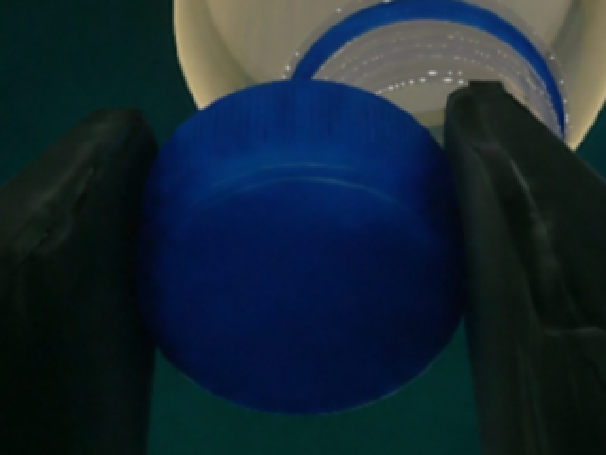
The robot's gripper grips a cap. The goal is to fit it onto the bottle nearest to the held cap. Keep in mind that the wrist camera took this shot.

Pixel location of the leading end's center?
(300, 217)
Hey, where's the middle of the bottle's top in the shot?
(431, 189)
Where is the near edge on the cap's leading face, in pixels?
(286, 78)
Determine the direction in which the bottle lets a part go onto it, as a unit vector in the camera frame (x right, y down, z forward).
[0.02, -0.42, 0.91]
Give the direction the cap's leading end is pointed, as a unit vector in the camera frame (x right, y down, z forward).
[0.00, -0.55, 0.84]
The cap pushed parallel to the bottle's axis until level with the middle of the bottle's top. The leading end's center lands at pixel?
(301, 200)
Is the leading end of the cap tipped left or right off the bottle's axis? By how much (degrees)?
1 deg left
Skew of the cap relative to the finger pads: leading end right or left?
Left
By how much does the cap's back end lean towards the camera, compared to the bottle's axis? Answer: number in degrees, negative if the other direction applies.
-9
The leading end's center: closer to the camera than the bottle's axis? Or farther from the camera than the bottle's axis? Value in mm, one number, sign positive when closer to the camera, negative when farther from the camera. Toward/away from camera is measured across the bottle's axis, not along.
-0.1
